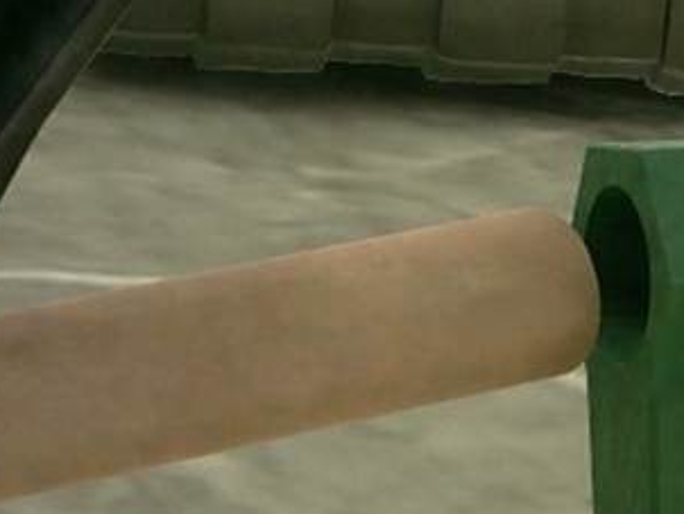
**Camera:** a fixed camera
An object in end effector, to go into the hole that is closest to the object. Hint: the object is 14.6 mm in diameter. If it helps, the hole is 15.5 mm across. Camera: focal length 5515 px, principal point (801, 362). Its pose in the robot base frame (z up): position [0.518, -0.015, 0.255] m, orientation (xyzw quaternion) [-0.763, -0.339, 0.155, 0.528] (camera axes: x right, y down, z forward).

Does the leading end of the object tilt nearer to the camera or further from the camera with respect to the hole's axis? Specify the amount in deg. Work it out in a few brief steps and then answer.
If it were straight, the object would be seen about 69° from end-on
It's seen about 52° from end-on
Its back end leans 69 - 52 = 17° nearer to the camera, so its leading end points further from the camera
So: Further, 17°
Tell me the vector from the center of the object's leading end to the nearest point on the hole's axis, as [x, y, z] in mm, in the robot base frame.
[1.9, -0.8, 2.1]
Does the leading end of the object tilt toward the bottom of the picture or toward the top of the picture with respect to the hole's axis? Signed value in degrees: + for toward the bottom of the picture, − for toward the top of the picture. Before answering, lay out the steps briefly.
Leading end at (545, 291)
30 mm back along its center line: (261, 351)
If it were straight, that would be at (208, 308)
The difference has a component of 45.9 px toward the bottom of the picture
At about 12.13 px/mm, that's 45.9 / 12.13 = 3.8 mm
Its back end leans asin(3.8 / 30) = 7° that way, so its leading end points toward the top of the picture
So: -7
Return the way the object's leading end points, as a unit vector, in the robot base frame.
[0.09, 1.00, -0.01]
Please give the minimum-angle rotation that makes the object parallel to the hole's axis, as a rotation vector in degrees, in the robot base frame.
[0, 0, -18]
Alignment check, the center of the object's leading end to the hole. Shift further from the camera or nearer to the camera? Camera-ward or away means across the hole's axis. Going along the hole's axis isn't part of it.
Nearer
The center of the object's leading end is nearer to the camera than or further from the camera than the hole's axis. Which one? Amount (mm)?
Further, 2.7 mm
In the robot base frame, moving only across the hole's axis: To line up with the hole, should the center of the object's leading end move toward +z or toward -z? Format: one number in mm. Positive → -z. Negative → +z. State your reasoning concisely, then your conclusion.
Move toward the bottom of the picture ≈ -1.0 mm, along [0.38, -0.17, -0.91]
Move further from the camera ≈ -2.7 mm, along [-0.83, 0.37, -0.41]
z: -1.0 × -0.91 + -2.7 × -0.41 = 2.0 mm
So: -2.0
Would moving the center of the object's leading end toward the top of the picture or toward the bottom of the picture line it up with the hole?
Up
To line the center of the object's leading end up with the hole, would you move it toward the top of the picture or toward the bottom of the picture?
Up
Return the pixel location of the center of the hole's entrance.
(616, 275)
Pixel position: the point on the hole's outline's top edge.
(611, 184)
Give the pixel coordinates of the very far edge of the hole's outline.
(582, 277)
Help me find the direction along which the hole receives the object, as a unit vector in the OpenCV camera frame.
[0.91, -0.05, 0.40]
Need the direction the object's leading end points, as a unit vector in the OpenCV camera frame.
[0.74, -0.17, 0.64]
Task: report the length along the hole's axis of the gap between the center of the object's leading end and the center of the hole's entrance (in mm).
5.4 mm
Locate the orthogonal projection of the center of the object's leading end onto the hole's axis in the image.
(556, 278)
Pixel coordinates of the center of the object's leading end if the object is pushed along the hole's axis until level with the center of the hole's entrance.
(604, 288)
